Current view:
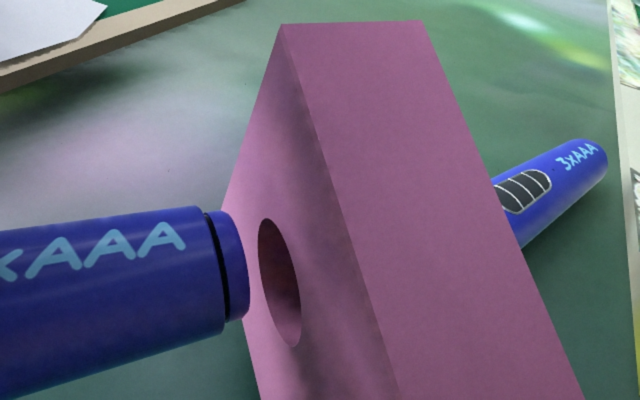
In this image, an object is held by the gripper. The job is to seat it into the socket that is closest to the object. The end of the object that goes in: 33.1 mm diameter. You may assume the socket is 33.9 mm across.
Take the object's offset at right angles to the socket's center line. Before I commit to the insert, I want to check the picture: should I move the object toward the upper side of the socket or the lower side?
Move it toward the lower side in the picture.

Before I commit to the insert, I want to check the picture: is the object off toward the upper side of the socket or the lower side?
It's off toward the upper side in the picture.

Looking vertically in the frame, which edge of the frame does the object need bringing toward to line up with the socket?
The bottom edge

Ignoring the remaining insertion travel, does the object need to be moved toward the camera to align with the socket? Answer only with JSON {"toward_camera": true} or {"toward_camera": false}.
{"toward_camera": false}

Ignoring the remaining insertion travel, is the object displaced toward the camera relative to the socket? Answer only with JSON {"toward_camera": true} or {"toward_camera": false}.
{"toward_camera": true}

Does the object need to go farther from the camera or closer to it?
Farther from the camera, by 2 mm.
